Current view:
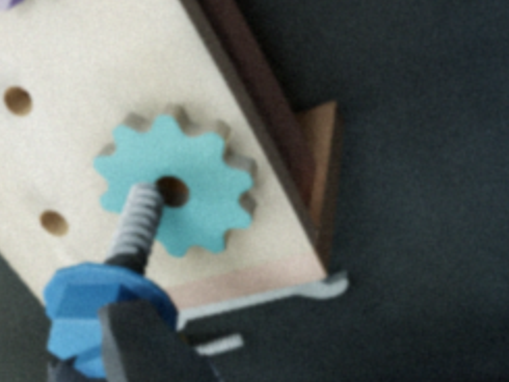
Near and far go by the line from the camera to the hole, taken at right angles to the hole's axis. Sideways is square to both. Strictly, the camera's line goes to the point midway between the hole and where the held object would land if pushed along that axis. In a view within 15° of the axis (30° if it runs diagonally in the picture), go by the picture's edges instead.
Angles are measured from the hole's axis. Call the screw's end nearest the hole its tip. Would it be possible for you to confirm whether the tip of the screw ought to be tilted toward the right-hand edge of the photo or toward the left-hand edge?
It ought to be tilted toward the right-hand edge.
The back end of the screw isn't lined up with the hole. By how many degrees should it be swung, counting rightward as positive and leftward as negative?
-7.8°
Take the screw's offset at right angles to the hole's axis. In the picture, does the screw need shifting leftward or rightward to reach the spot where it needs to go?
It needs shifting rightward.
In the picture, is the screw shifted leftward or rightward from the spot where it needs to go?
It's shifted leftward.
